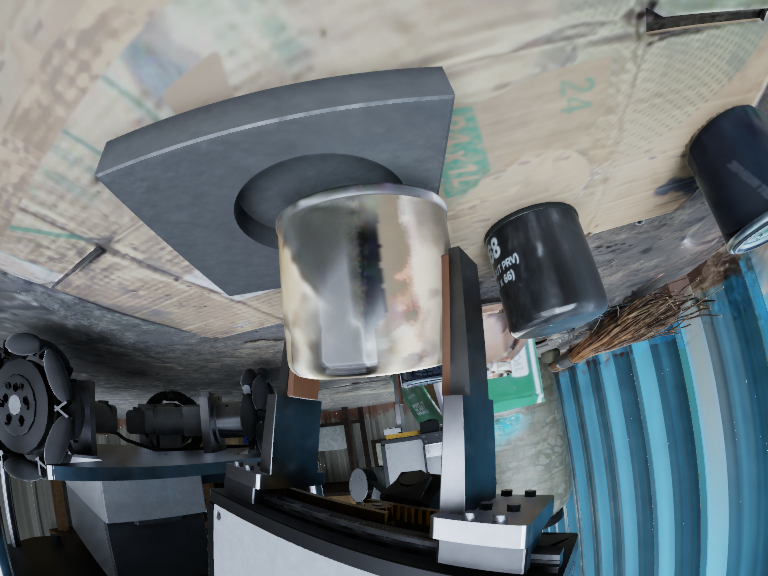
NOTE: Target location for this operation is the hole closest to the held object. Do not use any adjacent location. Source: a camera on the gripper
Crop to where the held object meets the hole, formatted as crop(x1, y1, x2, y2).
crop(160, 60, 540, 440)
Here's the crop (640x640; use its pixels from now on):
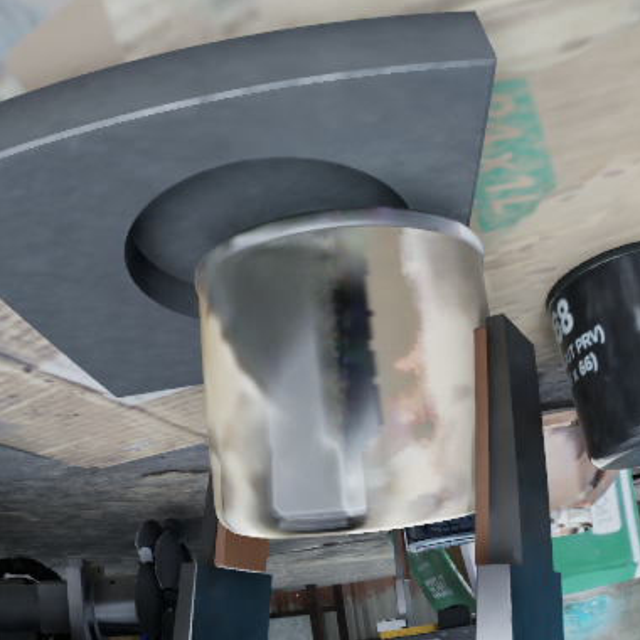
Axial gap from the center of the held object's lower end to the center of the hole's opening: 7 mm
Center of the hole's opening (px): [271, 257]
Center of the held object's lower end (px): [338, 263]
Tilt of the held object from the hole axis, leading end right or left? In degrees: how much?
Right, 1°
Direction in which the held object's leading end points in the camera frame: [-0.11, -0.98, 0.15]
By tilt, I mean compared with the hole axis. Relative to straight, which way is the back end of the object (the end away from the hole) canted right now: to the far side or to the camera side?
Far side
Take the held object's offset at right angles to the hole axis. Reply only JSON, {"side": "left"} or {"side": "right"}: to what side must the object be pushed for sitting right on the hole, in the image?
{"side": "left"}
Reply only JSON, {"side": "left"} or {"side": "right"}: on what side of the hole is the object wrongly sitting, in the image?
{"side": "right"}
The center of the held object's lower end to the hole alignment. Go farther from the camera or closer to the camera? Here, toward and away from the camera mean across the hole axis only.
Farther
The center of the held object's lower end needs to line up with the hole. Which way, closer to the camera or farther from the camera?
Farther
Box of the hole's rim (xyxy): [124, 157, 416, 325]
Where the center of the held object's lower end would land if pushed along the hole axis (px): [335, 240]
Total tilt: 12°
